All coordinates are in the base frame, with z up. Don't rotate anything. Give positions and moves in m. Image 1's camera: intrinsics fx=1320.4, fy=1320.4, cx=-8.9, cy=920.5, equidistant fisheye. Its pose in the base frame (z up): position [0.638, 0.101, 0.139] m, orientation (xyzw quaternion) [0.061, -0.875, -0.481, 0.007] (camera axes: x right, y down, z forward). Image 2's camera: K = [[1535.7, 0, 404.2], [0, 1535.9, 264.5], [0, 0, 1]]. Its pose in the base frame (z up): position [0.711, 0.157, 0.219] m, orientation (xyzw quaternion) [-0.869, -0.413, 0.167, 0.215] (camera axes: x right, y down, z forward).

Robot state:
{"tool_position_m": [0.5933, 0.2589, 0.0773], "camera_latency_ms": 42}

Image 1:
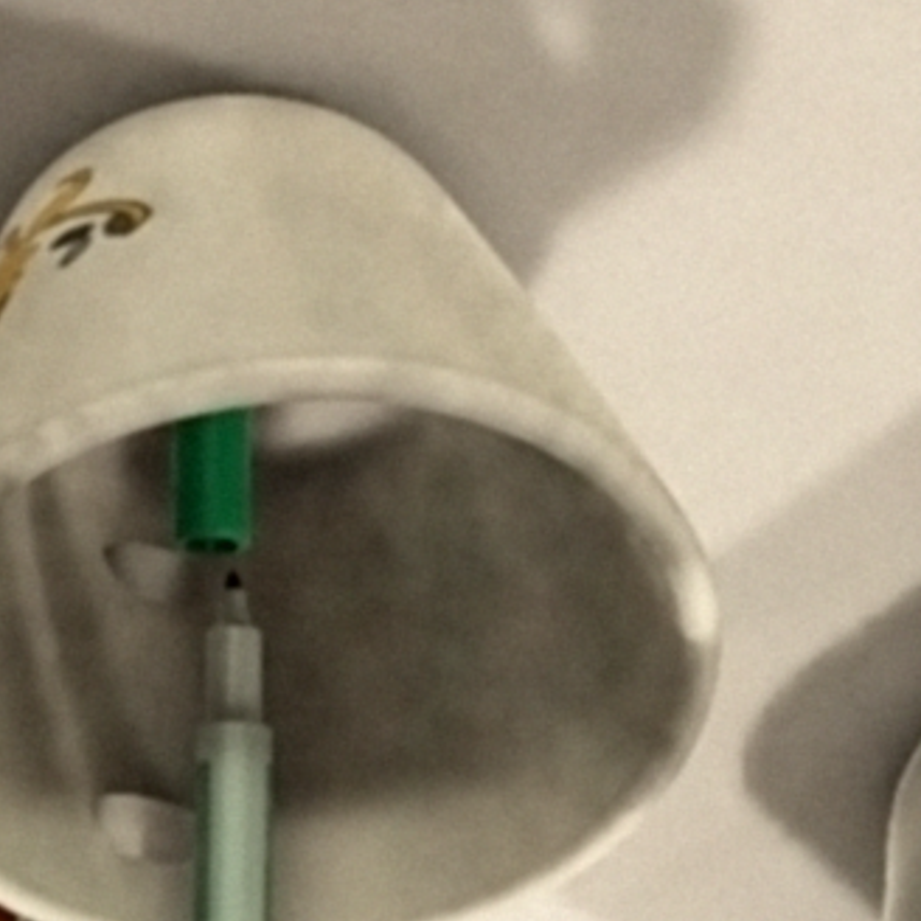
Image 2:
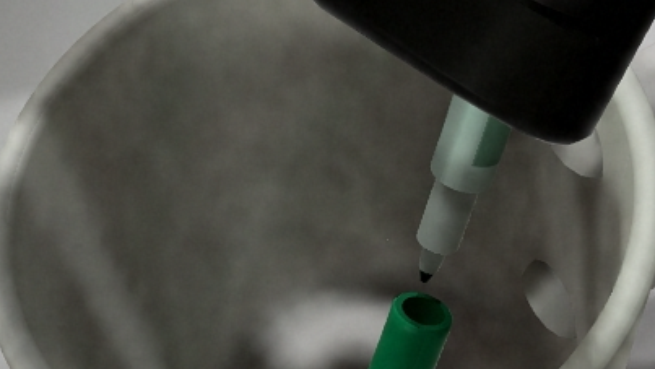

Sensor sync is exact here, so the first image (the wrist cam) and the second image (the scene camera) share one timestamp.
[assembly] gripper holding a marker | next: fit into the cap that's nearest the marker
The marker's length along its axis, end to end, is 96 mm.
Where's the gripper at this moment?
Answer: [0.5933, 0.2589, 0.0773]
